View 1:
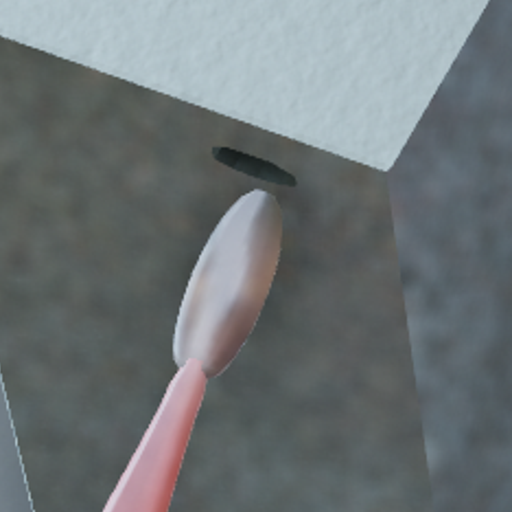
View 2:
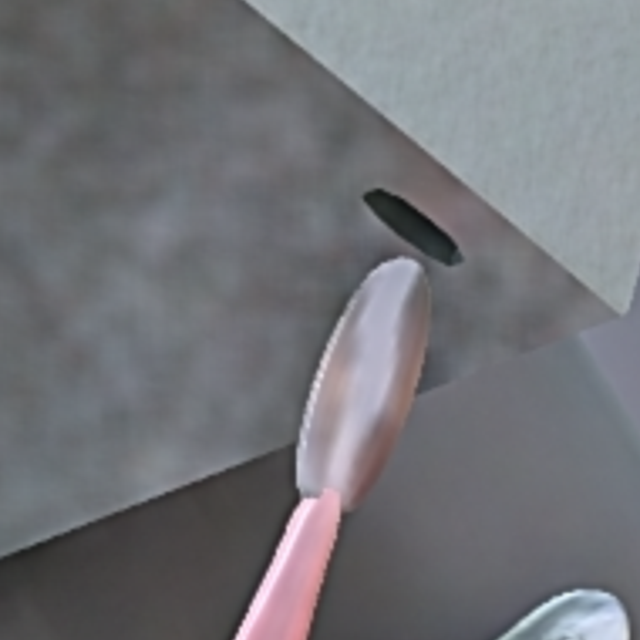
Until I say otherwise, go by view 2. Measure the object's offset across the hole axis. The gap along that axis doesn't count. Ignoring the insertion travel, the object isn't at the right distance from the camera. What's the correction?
Bring it closer to the camera.
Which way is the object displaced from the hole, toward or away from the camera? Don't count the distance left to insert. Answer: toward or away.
away
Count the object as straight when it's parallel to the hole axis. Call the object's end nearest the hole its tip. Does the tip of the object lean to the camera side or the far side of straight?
It leans to the camera side, by 10.5°.
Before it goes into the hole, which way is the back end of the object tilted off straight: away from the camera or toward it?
The back end is tilted 10.5° away from the camera.
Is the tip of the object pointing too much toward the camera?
Yes
